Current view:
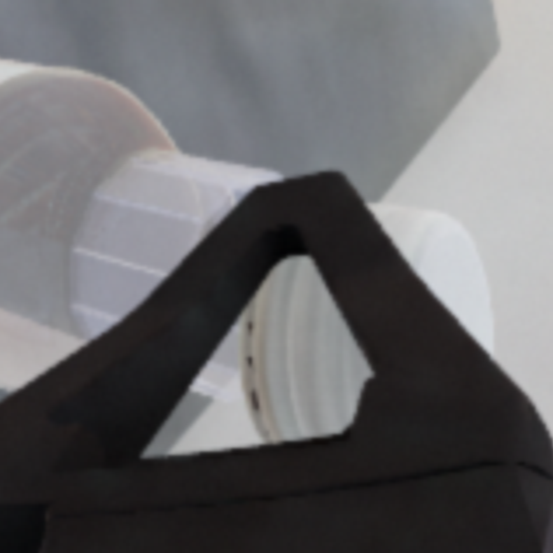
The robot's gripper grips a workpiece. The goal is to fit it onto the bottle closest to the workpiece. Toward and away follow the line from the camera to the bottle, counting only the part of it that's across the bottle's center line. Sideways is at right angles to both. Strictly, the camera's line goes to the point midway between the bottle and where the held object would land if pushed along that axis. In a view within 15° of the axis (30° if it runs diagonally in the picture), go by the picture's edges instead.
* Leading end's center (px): [301, 342]
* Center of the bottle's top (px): [253, 287]
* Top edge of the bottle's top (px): [282, 174]
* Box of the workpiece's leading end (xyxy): [237, 219, 354, 464]
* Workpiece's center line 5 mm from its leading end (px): [331, 343]
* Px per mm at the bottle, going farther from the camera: 3.9
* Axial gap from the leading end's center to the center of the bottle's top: 5.7 mm
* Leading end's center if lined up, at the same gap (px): [284, 295]
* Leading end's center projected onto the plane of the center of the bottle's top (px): [271, 334]
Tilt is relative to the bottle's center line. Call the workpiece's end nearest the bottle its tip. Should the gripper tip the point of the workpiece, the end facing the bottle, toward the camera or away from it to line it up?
Away from it
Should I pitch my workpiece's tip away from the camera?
Yes.
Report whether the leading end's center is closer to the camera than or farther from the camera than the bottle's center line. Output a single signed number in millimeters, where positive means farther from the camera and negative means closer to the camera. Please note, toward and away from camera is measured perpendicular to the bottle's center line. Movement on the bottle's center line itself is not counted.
7.7
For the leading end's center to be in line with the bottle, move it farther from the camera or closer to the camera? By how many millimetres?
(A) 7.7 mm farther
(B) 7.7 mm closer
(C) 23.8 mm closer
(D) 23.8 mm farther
B
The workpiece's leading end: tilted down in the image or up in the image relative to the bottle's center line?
Down
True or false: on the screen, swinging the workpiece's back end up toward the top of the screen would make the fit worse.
True
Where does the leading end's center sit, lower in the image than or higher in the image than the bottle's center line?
Lower
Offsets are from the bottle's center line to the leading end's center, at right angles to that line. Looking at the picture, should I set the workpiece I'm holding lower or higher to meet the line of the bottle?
higher
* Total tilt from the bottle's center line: 12°
